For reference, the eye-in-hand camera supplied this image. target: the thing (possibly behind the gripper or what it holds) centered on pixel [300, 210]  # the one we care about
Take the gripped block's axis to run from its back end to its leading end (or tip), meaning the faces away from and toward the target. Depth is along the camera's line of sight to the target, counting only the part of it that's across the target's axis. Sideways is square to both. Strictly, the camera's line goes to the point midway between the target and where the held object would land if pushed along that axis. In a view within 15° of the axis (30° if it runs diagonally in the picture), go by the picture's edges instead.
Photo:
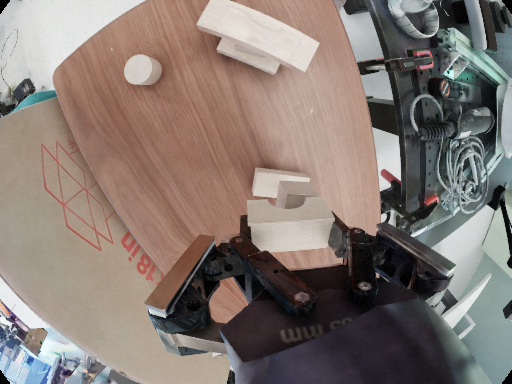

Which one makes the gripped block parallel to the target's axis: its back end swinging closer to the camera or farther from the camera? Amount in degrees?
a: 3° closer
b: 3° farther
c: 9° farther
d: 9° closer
a

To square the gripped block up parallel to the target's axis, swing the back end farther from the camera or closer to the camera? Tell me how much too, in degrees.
3° closer
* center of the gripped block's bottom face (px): (285, 213)

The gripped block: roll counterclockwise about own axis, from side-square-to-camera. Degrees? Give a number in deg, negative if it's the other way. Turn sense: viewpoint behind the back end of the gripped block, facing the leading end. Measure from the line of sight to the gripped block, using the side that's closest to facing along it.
-17
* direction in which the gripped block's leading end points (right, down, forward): [-0.06, -0.51, 0.86]
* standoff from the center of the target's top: 4 mm
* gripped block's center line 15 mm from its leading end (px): (288, 224)

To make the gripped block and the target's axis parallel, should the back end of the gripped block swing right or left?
right

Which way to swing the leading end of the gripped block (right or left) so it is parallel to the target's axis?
left

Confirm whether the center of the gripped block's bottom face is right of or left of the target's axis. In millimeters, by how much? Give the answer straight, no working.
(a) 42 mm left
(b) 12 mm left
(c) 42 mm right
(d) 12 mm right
b

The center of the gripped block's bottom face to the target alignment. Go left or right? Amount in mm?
12 mm right
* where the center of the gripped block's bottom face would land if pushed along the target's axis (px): (284, 211)
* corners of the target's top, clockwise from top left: (286, 193), (320, 195), (312, 225), (281, 225)

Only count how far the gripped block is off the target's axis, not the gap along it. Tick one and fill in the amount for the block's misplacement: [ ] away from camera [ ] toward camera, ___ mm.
Toward camera, 7 mm

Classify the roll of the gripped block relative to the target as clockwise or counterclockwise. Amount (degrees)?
6° counterclockwise

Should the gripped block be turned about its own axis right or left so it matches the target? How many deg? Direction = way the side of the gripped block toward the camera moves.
6° right
